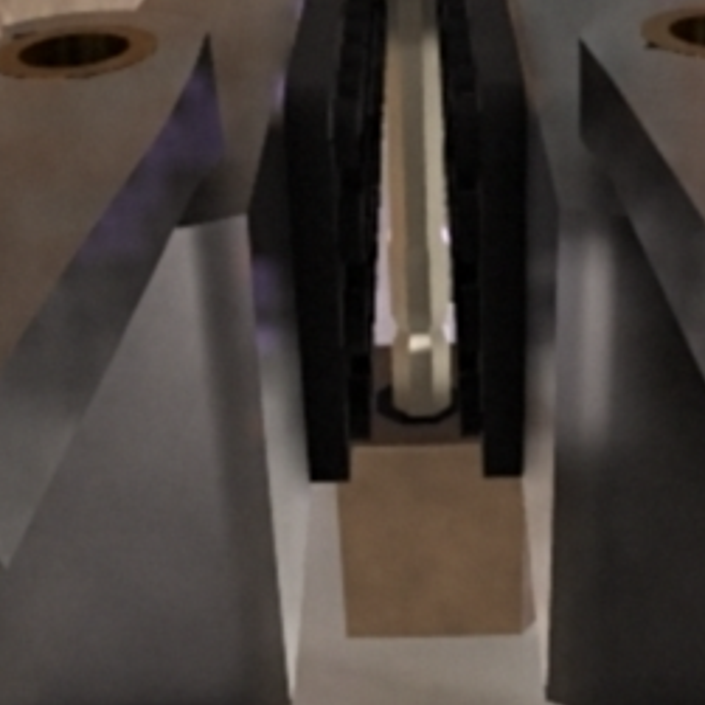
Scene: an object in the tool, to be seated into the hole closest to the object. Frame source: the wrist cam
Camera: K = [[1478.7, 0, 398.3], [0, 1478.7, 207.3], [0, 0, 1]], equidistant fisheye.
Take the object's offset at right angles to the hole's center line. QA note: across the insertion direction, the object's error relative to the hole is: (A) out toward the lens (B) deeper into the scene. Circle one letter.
A
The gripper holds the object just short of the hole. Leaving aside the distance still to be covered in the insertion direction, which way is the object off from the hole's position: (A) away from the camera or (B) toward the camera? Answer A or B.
B
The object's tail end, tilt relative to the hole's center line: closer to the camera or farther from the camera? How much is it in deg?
closer, 5 degrees
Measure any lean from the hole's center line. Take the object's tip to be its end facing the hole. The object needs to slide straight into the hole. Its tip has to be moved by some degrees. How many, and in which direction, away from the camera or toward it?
5 degrees, toward the camera.
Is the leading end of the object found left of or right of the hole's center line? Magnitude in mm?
right, 0.4 mm
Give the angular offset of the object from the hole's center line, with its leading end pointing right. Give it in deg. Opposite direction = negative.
0
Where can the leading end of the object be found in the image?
[422, 397]
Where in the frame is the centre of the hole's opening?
[418, 401]
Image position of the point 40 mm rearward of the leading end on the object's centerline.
[411, 56]
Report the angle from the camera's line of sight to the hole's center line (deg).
56 degrees
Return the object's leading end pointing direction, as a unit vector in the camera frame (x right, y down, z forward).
[0.03, 0.86, 0.52]
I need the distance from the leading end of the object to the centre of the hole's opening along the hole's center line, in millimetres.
2.1 mm
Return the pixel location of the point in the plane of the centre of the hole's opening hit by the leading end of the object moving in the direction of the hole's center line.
[422, 414]
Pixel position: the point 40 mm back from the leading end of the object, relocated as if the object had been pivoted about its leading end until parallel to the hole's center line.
[412, 43]
